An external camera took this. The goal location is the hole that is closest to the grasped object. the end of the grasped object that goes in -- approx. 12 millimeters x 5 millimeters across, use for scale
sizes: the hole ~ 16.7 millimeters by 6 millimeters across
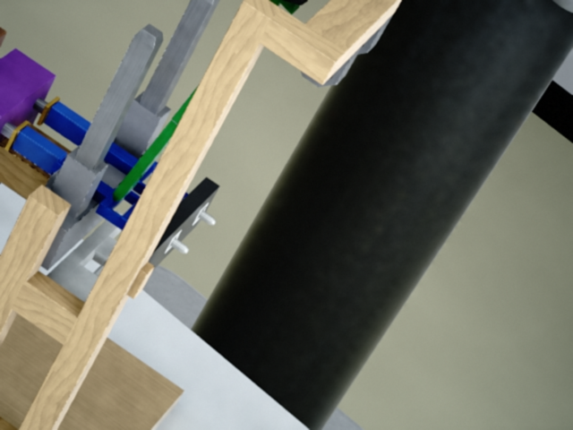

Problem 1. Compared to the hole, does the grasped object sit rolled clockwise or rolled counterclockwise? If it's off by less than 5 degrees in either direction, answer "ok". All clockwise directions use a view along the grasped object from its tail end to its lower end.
ok

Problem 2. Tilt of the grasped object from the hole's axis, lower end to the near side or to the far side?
Far side

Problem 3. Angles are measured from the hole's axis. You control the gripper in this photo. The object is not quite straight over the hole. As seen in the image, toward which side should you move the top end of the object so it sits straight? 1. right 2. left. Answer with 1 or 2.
2

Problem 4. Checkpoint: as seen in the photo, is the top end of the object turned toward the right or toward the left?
right

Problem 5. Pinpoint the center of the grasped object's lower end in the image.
(118, 196)

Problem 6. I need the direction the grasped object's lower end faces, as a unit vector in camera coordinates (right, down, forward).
[-0.55, 0.62, 0.57]

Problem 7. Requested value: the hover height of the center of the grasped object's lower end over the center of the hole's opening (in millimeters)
1.5 mm

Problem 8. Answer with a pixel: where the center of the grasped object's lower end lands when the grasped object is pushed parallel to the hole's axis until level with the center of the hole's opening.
(116, 199)
